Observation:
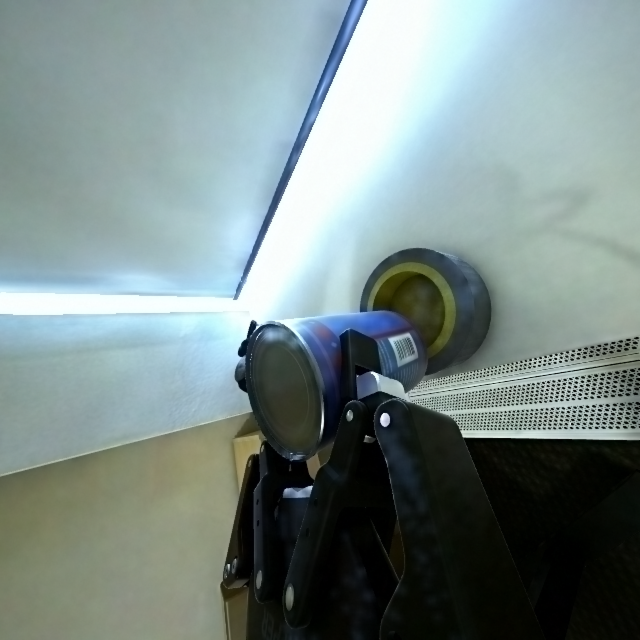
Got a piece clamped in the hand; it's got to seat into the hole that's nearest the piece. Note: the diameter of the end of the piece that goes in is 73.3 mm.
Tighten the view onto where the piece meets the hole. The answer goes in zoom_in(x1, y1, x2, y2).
zoom_in(230, 150, 560, 480)
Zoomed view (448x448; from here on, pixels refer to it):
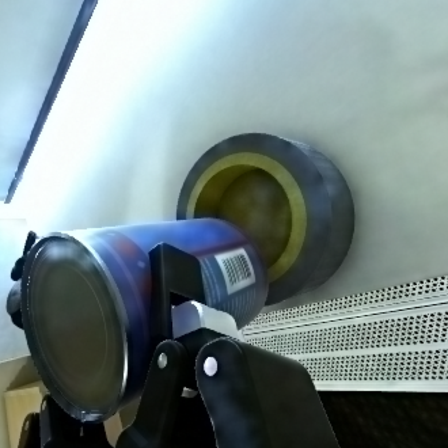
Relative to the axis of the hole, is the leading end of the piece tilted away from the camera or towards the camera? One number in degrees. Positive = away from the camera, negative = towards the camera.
9
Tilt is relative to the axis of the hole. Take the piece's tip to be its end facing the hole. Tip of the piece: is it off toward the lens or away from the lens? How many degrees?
Away from the lens, 9°
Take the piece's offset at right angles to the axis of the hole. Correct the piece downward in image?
No
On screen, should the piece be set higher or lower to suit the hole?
higher
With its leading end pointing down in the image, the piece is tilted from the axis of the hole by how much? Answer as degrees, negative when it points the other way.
-4
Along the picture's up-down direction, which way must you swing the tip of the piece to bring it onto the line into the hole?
Downward
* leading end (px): [211, 273]
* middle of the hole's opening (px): [235, 221]
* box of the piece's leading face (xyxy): [166, 217, 269, 329]
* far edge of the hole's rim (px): [193, 228]
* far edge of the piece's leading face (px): [167, 275]
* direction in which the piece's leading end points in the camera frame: [0.72, -0.08, 0.69]
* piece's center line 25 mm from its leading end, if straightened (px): [183, 278]
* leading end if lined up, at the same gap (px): [208, 221]
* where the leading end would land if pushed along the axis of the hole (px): [237, 269]
